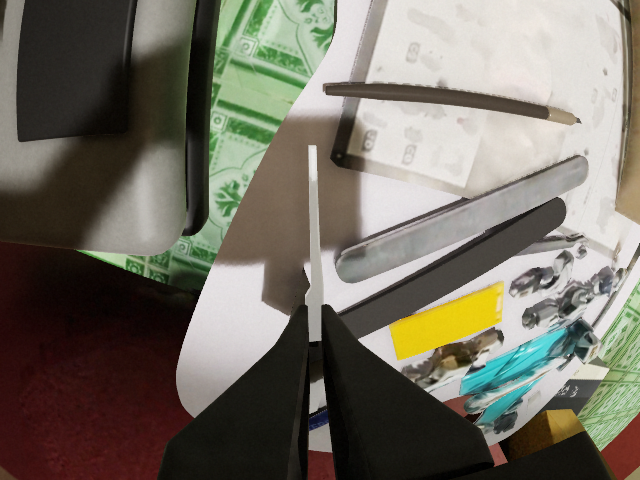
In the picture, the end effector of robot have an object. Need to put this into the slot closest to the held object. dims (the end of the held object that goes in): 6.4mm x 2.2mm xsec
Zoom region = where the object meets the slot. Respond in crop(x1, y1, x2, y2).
crop(270, 270, 370, 370)
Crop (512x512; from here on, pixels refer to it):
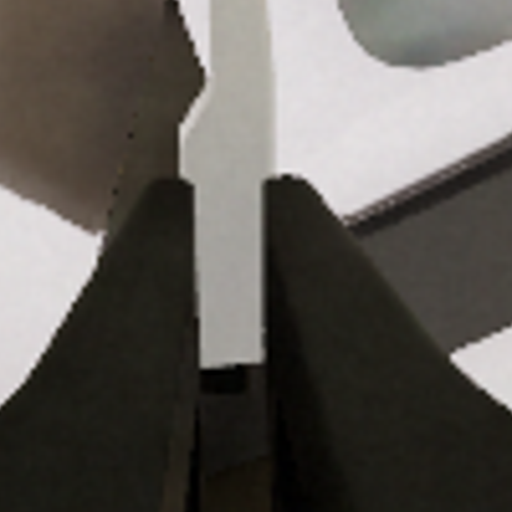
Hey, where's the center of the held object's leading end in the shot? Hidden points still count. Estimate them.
(232, 360)
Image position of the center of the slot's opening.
(200, 377)
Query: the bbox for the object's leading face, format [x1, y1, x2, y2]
[189, 346, 274, 373]
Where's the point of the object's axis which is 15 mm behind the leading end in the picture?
(226, 205)
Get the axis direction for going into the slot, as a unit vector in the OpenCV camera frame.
[-0.18, 0.90, 0.39]
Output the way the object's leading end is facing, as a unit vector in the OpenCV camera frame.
[0.02, 0.89, 0.45]
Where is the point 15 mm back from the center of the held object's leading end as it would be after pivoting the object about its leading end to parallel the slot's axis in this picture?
(269, 200)
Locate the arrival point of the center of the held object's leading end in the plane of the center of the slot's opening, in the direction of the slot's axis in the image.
(226, 385)
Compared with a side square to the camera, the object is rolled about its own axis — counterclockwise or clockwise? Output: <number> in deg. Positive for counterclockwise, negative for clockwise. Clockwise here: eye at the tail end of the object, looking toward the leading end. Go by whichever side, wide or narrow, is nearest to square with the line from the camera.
+6
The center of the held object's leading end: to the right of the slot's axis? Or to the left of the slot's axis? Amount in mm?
2.0 mm right
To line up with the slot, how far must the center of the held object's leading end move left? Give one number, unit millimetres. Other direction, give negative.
+2.0
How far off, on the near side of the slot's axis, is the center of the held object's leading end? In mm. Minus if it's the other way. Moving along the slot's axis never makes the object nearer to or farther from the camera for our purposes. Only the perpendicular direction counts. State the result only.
+0.3
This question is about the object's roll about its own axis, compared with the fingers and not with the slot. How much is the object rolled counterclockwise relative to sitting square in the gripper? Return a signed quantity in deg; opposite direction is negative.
+5
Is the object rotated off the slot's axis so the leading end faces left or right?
right
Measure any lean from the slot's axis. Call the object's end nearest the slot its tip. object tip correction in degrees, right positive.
-11
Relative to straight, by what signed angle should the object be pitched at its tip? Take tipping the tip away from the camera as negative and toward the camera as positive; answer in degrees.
+5°
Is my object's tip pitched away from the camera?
Yes.
